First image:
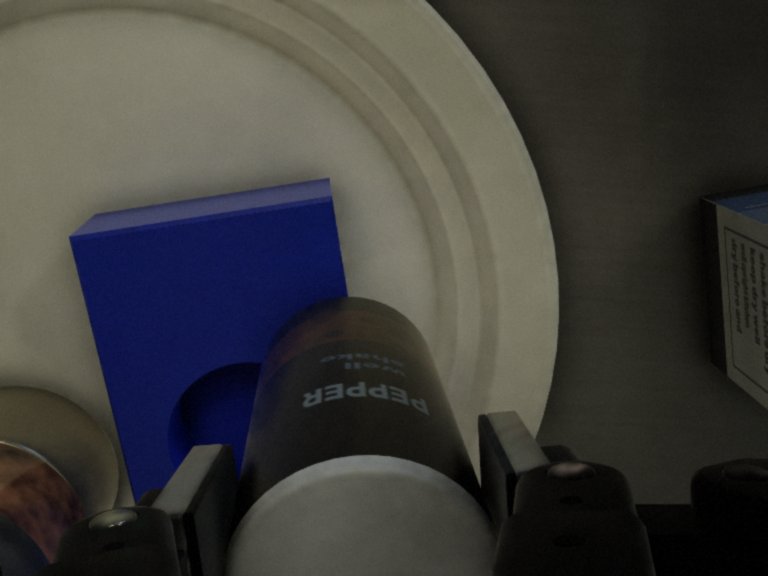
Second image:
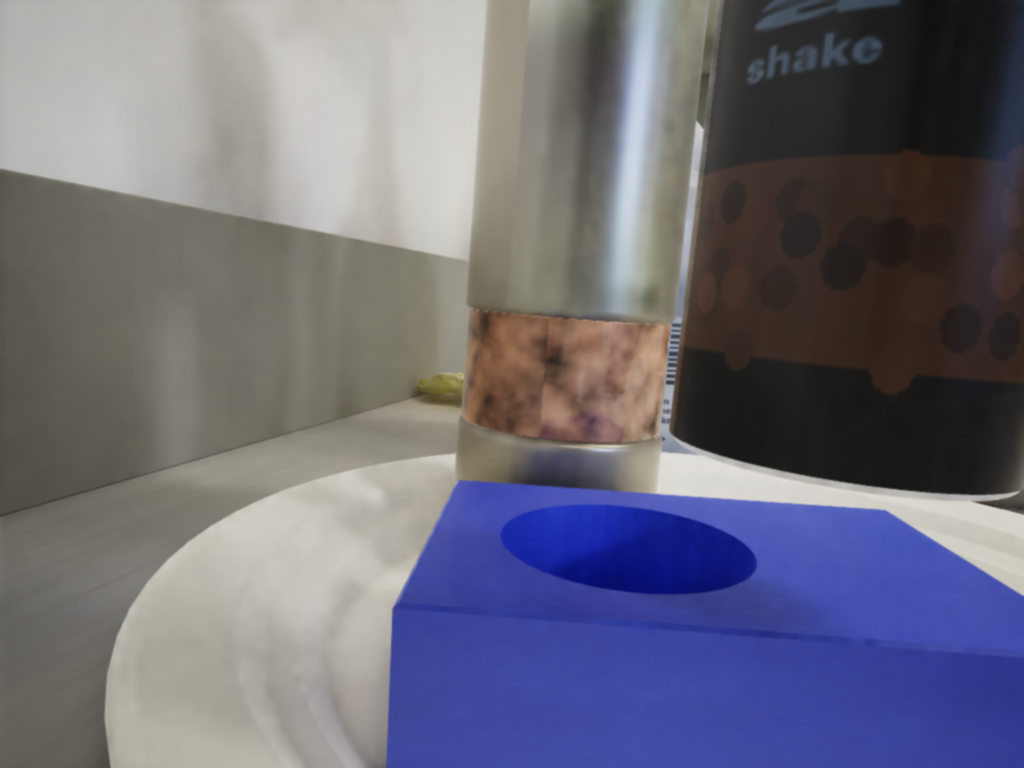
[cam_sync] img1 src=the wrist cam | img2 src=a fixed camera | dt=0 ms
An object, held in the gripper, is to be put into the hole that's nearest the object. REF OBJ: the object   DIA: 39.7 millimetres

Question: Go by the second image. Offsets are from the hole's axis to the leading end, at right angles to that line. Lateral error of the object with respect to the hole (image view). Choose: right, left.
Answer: Right
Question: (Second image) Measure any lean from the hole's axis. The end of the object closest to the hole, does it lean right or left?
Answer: It leans left.
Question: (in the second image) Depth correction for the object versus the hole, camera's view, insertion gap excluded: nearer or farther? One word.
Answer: farther
